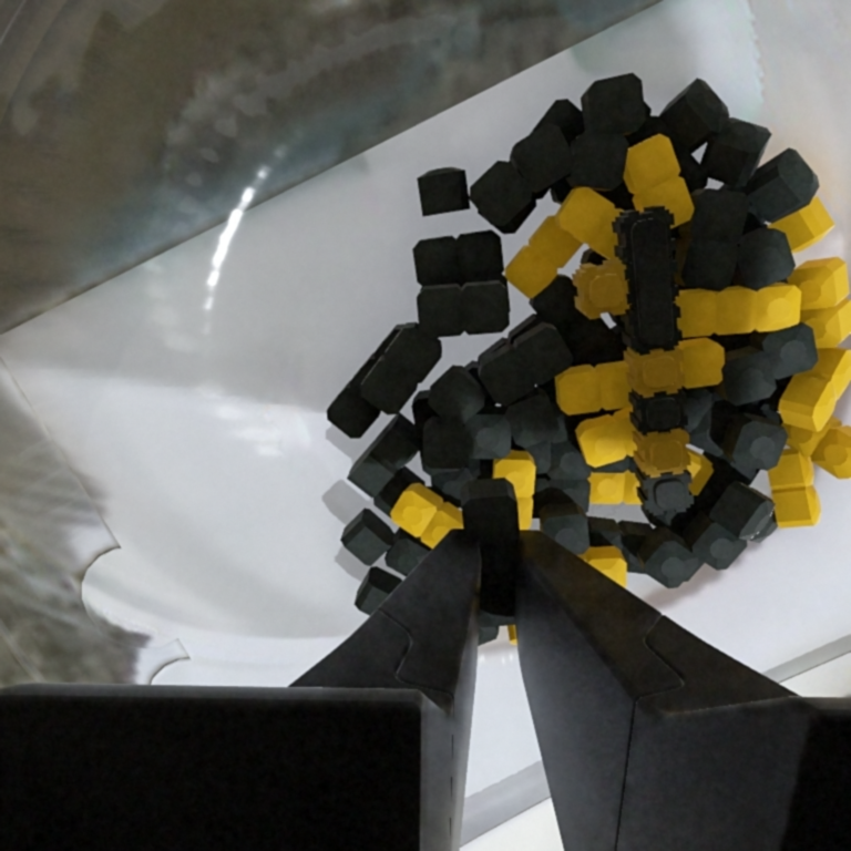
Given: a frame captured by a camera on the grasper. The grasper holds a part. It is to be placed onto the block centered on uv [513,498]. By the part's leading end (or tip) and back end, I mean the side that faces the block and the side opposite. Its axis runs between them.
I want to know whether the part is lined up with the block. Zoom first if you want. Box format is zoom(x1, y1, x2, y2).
zoom(320, 430, 580, 690)
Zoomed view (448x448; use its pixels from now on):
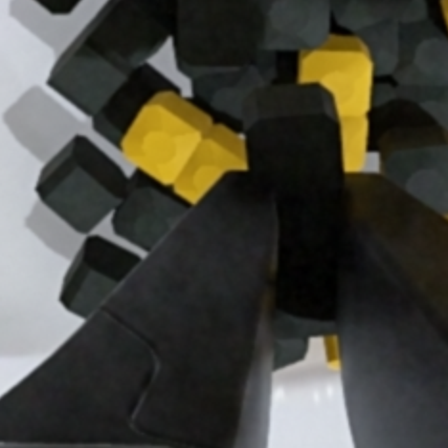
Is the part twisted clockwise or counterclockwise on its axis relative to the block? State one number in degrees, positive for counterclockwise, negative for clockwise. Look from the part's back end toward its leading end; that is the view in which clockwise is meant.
8
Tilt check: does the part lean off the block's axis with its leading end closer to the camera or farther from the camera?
Closer
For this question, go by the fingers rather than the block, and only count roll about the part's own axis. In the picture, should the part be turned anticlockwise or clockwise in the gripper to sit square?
clockwise
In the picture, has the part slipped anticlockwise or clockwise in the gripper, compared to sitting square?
anticlockwise
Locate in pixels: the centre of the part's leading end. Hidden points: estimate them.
(295, 194)
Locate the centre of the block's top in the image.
(334, 117)
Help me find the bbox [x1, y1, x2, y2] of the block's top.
[297, 53, 372, 179]
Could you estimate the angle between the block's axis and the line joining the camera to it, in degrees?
23 degrees
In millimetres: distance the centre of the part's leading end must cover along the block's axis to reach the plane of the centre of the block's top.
16.9 mm
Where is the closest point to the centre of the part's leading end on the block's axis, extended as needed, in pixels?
(348, 187)
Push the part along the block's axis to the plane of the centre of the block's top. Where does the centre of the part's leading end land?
(288, 123)
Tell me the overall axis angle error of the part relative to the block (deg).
4 degrees
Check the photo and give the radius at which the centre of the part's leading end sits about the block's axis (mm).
5.0 mm
